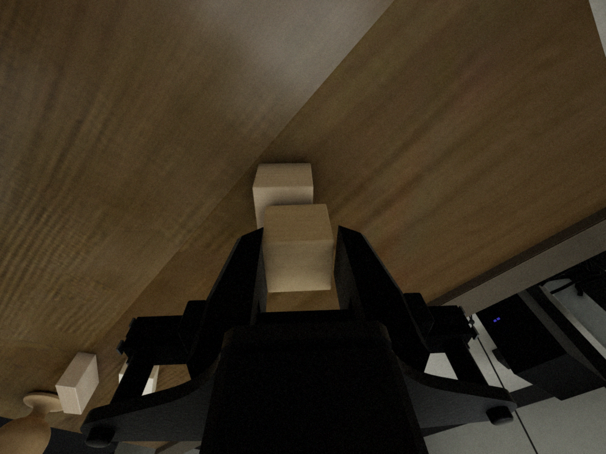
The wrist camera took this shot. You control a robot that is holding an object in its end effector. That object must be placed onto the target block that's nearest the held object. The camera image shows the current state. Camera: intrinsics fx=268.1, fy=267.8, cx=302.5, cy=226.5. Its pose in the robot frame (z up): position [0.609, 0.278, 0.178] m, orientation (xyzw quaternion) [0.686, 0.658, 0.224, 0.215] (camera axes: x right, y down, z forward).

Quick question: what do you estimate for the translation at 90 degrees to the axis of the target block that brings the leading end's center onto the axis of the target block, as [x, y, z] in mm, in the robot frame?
[-7.5, -5.9, 0.0]
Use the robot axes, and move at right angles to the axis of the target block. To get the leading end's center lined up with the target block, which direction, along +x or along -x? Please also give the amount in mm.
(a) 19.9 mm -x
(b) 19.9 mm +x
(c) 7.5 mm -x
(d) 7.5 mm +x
c
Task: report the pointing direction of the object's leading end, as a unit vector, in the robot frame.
[0.01, -0.02, -1.00]
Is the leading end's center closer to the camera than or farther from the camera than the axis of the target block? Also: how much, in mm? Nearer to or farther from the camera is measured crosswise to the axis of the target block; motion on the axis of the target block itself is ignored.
7.0 mm farther
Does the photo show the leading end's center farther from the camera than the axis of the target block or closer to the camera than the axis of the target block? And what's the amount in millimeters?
7.0 mm farther
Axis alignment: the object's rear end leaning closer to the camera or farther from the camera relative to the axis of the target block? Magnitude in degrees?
1 degree closer
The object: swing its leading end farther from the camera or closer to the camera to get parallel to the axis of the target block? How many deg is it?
1 degree closer
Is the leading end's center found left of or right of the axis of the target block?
Right
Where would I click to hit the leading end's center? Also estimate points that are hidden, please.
[296, 228]
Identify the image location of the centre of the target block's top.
[284, 212]
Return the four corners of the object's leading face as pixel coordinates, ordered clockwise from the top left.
[265, 205], [326, 203], [324, 249], [271, 251]
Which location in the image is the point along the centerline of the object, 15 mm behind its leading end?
[297, 248]
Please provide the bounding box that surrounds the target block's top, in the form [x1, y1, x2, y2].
[251, 186, 313, 236]
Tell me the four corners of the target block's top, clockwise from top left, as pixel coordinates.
[251, 187], [313, 186], [312, 235], [257, 236]
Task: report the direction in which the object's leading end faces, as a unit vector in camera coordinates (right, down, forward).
[-0.04, -0.58, 0.82]
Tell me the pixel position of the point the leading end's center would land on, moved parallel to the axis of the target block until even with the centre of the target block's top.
[296, 224]
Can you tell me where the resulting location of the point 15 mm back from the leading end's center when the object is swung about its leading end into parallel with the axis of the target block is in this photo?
[297, 248]
